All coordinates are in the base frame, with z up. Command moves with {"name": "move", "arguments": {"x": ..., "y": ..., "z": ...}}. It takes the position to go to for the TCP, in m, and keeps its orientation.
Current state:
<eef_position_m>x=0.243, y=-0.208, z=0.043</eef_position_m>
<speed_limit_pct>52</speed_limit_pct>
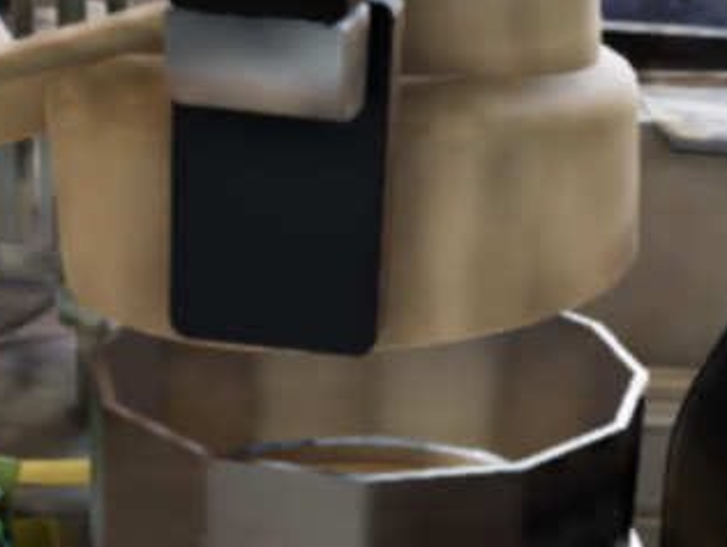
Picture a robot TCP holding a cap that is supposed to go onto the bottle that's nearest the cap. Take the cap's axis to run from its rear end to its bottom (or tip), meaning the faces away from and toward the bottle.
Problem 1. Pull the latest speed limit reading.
52%

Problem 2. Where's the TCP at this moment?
x=0.243, y=-0.208, z=0.043

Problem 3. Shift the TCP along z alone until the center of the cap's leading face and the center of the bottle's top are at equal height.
{"name": "move", "arguments": {"x": 0.243, "y": -0.208, "z": 0.037}}
